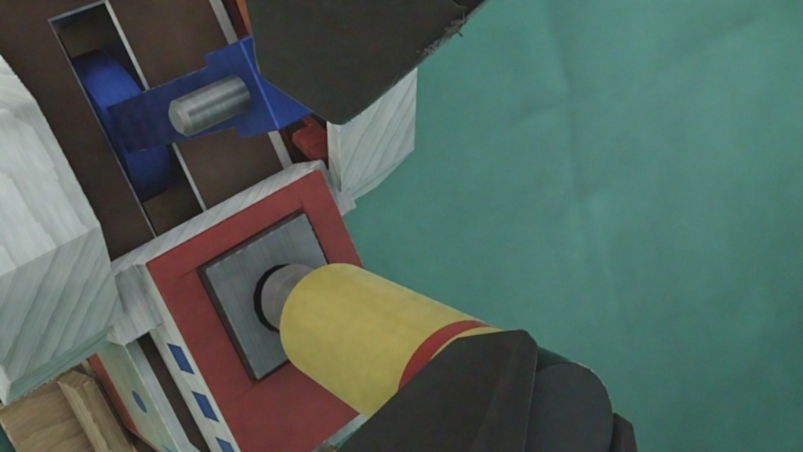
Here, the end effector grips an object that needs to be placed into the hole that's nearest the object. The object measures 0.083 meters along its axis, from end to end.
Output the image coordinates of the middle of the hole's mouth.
x=284, y=298
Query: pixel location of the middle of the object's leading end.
x=287, y=294
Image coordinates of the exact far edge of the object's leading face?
x=314, y=297
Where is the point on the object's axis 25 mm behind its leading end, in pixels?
x=343, y=326
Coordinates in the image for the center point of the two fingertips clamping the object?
x=526, y=381
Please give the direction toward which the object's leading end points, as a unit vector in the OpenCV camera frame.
[-0.52, -0.17, 0.84]
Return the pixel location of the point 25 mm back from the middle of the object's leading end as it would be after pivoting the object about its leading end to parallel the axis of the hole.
x=353, y=300
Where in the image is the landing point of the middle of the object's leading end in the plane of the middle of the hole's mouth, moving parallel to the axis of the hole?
x=278, y=293
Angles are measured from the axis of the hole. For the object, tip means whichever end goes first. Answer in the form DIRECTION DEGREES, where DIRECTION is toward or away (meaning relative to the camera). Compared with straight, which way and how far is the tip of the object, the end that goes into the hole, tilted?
away 3
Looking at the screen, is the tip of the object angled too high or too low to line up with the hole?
Too high
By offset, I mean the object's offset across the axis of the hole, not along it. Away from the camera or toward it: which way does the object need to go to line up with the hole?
away
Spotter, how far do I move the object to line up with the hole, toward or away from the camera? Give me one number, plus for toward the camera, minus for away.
-1.6 mm
